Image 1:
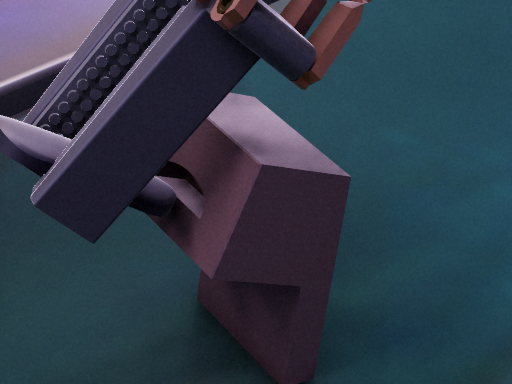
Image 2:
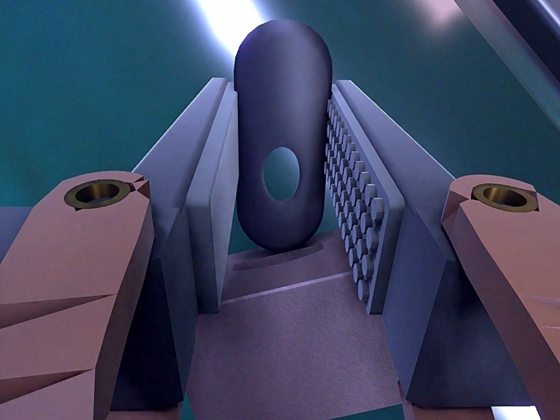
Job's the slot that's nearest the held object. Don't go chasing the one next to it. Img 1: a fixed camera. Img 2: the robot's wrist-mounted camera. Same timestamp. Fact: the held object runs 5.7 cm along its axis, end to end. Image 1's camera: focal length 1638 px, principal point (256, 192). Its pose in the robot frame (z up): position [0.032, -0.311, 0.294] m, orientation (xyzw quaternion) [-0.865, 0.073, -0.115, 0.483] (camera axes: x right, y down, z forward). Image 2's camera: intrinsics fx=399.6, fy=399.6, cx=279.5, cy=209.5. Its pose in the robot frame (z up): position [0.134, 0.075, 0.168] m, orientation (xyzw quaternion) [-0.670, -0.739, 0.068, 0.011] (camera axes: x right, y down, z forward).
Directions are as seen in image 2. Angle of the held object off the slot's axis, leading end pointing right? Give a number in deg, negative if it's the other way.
-14
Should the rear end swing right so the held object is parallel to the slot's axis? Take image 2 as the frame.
No
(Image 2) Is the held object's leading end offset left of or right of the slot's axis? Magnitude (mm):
1.1 mm right
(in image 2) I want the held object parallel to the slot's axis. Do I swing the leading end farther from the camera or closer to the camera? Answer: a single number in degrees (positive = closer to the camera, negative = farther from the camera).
9
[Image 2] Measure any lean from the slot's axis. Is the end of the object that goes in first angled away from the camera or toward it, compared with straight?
away
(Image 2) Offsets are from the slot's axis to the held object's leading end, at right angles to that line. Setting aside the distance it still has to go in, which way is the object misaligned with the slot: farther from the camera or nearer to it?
Farther
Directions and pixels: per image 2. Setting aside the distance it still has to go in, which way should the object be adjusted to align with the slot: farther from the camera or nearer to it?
Nearer
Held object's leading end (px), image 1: (171, 198)
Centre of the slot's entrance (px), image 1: (182, 183)
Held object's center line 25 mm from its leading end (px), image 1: (94, 168)
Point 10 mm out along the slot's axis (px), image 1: (154, 180)
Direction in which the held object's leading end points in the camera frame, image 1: [0.80, 0.33, 0.50]
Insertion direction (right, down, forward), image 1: [0.75, 0.09, 0.66]
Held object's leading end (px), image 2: (279, 248)
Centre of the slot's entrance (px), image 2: (277, 258)
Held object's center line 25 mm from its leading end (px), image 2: (281, 158)
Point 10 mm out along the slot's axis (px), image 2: (268, 222)
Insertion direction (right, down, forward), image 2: [0.24, 0.95, 0.19]
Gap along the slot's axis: 1.1 mm
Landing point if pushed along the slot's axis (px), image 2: (280, 252)
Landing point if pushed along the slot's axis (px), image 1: (174, 199)
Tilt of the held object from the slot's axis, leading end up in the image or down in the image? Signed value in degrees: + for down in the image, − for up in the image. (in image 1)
13
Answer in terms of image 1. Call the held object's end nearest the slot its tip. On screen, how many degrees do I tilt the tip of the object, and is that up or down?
13°, up
